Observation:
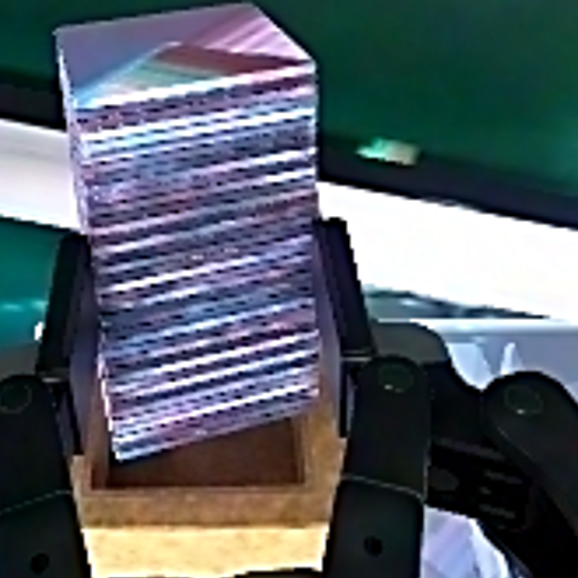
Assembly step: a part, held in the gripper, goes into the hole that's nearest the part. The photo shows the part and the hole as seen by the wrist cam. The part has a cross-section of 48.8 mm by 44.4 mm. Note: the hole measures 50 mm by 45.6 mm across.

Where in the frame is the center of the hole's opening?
(198, 402)

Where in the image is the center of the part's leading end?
(198, 367)

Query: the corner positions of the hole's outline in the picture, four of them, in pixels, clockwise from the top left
(110, 334), (289, 329), (307, 485), (88, 489)

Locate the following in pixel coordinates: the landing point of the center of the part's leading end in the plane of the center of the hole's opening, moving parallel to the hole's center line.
(199, 386)

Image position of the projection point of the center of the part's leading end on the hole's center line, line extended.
(197, 382)

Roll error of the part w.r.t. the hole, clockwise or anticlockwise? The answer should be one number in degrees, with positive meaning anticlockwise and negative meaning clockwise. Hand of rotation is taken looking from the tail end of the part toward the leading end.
15.4

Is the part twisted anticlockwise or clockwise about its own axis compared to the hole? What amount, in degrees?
anticlockwise, 15.4°

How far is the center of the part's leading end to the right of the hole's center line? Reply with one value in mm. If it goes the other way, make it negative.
0.3

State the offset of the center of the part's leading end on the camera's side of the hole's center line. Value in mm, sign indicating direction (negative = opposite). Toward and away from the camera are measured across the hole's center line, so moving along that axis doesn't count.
-4.6

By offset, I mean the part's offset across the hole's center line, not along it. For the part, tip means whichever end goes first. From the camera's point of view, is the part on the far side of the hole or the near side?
The far side

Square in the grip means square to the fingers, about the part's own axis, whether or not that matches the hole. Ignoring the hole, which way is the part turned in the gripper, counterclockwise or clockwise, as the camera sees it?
It's turned counterclockwise in the gripper.

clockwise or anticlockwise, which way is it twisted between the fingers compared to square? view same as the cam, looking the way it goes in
anticlockwise

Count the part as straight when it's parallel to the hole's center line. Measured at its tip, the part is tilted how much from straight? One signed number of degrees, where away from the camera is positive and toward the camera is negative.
-7.0°

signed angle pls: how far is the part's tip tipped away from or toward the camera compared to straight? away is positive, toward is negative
-7.0°

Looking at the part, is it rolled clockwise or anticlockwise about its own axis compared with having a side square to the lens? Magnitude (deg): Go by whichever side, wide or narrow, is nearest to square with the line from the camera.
anticlockwise, 11.4°
